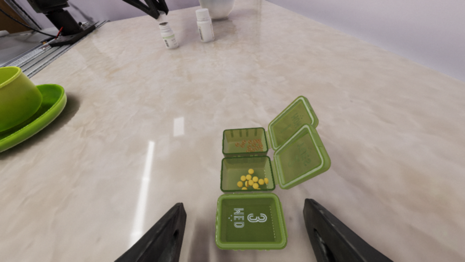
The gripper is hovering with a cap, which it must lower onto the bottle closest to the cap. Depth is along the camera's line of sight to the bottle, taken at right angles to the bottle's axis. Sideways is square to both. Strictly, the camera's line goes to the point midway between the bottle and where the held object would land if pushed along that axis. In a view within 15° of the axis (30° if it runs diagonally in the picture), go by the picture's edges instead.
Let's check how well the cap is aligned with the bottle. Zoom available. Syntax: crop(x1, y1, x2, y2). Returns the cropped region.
crop(120, 0, 220, 100)
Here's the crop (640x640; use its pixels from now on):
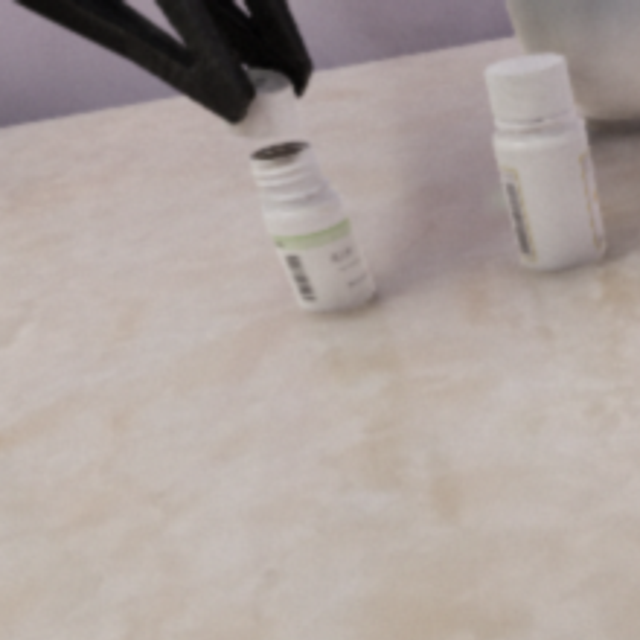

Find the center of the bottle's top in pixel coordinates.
(279, 150)

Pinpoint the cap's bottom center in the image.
(263, 123)

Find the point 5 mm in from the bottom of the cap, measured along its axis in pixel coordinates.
(257, 105)

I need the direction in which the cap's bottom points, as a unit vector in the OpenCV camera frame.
[-0.06, 0.55, 0.83]

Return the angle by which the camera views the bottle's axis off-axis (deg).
80°

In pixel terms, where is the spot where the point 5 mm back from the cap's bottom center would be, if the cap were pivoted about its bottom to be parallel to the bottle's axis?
(255, 105)

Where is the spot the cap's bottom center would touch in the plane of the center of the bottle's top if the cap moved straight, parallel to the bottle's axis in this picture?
(273, 150)

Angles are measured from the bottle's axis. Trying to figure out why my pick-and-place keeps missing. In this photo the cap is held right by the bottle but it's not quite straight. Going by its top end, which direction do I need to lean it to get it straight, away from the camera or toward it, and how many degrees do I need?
Away from the camera, 8°

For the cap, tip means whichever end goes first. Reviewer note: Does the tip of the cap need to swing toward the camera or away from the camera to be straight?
The tip needs to swing 8° toward the camera.

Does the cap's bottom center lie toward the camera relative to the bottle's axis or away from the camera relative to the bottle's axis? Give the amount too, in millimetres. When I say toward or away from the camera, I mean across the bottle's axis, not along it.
Can't tell exactly from this view: somewhere between 5.0 mm toward and 13.0 mm away. I'd look again from closer, or from another side.
